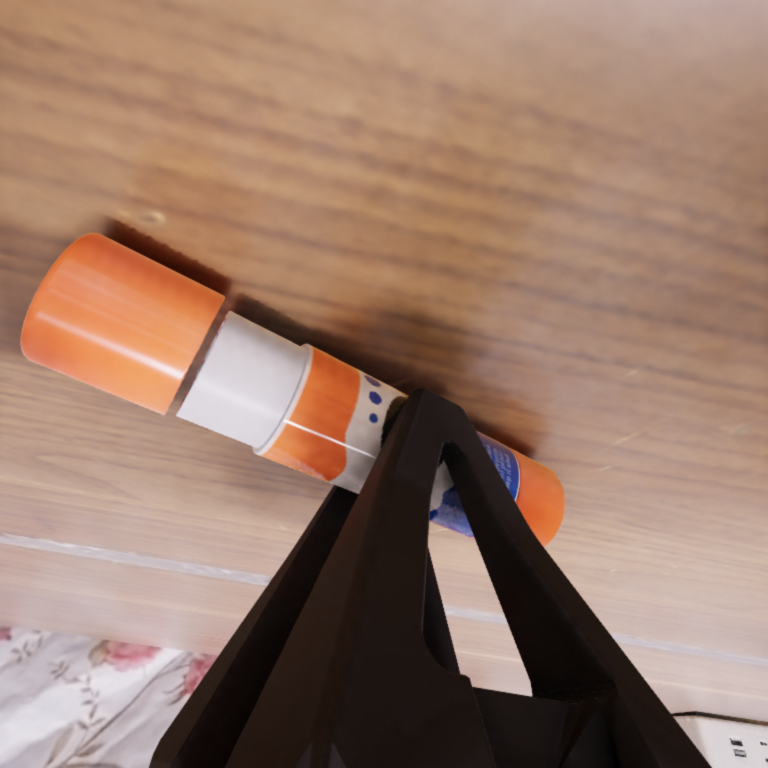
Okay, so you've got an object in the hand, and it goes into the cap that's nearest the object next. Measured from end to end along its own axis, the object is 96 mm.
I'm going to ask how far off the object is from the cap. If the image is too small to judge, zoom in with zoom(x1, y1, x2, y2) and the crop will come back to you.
zoom(0, 160, 430, 590)
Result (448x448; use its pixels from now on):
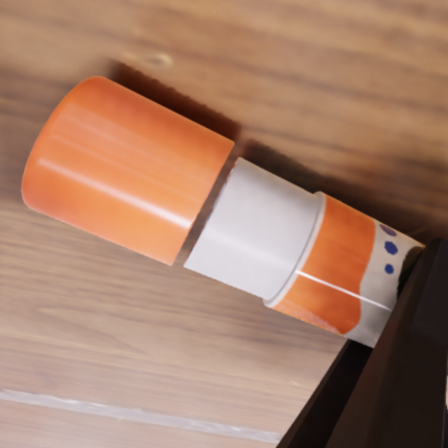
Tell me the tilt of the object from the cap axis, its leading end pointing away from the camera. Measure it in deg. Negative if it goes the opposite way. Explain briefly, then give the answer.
If it were straight, the object would be seen about 91° from end-on
It's seen about 91° from end-on
Its rear end leans 91 - 91 = 0°
Answer: 0
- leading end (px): [211, 210]
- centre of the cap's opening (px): [203, 203]
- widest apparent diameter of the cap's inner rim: 128 px
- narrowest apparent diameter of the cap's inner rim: 2 px
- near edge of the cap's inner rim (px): [203, 202]
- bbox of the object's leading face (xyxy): [182, 156, 239, 266]
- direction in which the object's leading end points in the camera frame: [-0.82, -0.42, -0.38]
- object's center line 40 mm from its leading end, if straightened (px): [379, 286]
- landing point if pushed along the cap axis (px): [202, 206]
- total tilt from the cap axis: 0°
